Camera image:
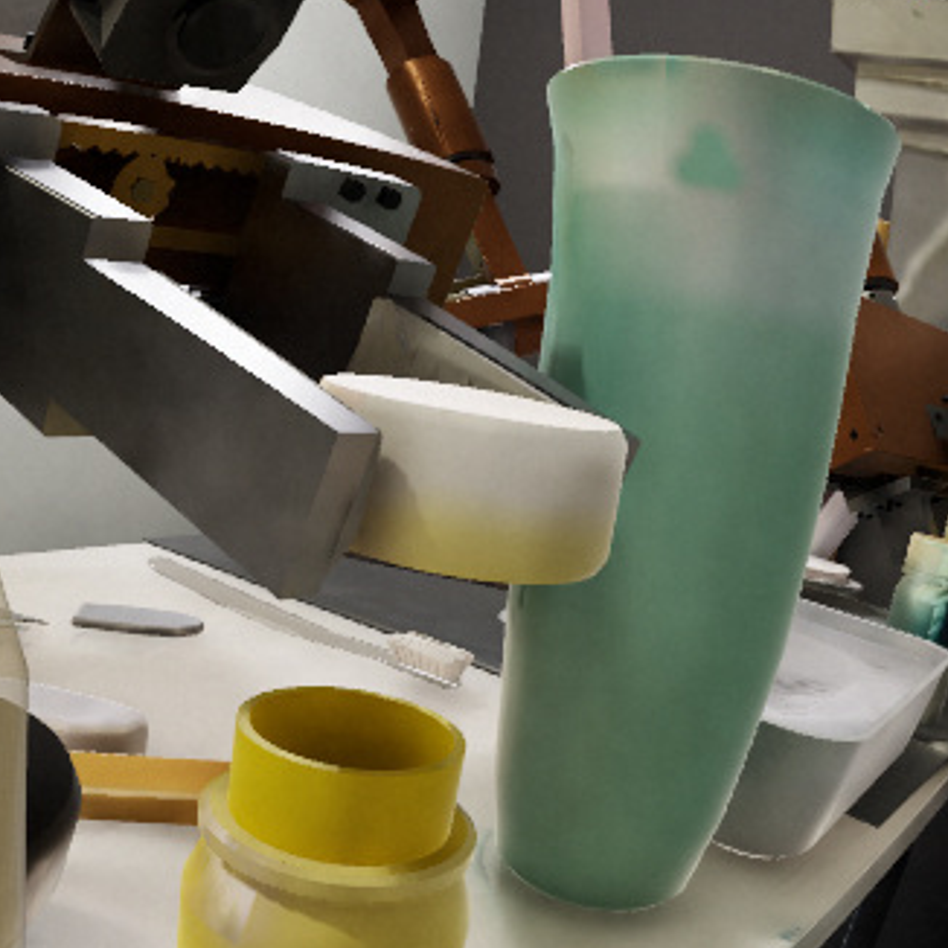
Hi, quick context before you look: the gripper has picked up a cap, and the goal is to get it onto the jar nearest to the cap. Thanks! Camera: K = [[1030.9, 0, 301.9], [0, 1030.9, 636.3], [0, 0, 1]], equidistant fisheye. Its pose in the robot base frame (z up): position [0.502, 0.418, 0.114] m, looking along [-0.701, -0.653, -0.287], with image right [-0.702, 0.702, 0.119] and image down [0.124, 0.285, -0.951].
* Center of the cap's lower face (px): (450, 537)
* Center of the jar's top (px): (352, 726)
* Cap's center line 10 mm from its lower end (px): (466, 439)
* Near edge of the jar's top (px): (340, 772)
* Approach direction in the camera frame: [-0.12, 0.95, 0.29]
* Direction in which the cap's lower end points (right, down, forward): [-0.13, 0.94, 0.33]
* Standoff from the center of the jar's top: 23.7 mm
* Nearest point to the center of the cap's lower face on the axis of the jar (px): (381, 517)
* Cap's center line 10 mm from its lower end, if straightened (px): (464, 438)
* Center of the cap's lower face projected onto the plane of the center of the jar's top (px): (414, 757)

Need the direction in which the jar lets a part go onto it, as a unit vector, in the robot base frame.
[0.00, 0.00, -1.00]

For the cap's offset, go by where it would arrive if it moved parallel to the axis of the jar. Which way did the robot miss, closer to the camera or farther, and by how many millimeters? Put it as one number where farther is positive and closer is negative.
-6.0 mm

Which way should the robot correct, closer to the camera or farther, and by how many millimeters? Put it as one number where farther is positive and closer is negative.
+6.0 mm

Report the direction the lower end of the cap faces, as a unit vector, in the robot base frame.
[-0.02, -0.04, -1.00]

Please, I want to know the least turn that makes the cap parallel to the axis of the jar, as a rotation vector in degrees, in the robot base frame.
[2, -1, 0]

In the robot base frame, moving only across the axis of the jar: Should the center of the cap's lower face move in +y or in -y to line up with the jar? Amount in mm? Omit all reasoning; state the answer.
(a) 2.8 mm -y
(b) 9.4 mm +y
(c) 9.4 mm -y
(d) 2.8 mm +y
c

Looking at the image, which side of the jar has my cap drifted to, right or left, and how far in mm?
Right, 7.2 mm

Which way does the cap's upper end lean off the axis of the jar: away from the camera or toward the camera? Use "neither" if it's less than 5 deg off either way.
neither

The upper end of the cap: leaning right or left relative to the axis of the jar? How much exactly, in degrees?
Right, 1 deg
